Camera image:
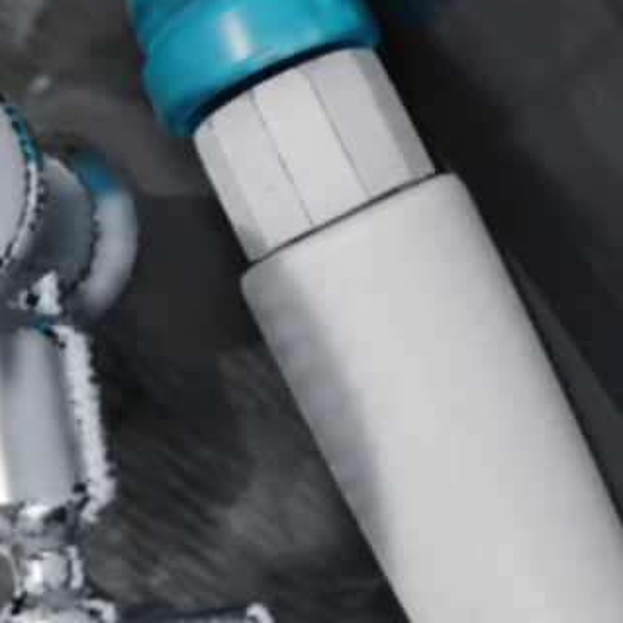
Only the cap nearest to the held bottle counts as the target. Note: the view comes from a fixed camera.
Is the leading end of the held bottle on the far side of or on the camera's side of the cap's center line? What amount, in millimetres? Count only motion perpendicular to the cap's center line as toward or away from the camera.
far side, 2 mm
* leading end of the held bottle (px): [284, 96]
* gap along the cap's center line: 1 mm
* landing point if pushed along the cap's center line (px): [280, 89]
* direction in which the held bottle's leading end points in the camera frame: [-0.44, -0.89, 0.11]
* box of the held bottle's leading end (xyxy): [191, 47, 372, 142]
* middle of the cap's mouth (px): [276, 89]
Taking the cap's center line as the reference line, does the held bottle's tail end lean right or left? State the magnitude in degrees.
right, 0.9 deg
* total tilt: 1.0 deg
